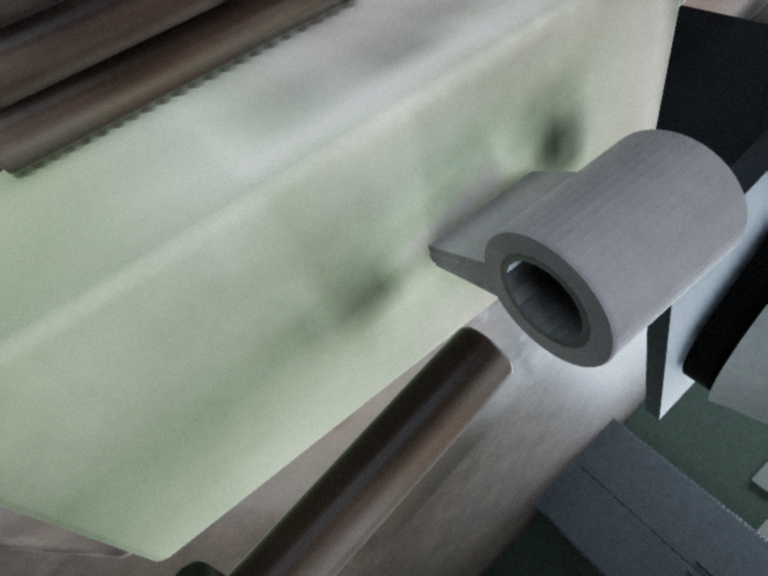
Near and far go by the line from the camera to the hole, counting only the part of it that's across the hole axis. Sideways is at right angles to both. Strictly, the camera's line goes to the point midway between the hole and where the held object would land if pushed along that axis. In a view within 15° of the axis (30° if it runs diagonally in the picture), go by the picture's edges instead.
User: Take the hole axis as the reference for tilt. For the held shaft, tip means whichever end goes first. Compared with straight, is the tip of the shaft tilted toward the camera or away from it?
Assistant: The tip is tilted 5° toward the camera.

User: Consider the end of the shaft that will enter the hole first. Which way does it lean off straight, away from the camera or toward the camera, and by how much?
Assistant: Toward the camera, 5°

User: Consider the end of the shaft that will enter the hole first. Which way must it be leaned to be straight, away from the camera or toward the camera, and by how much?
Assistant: Away from the camera, 5°

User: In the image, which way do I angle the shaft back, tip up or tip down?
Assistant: Tip down
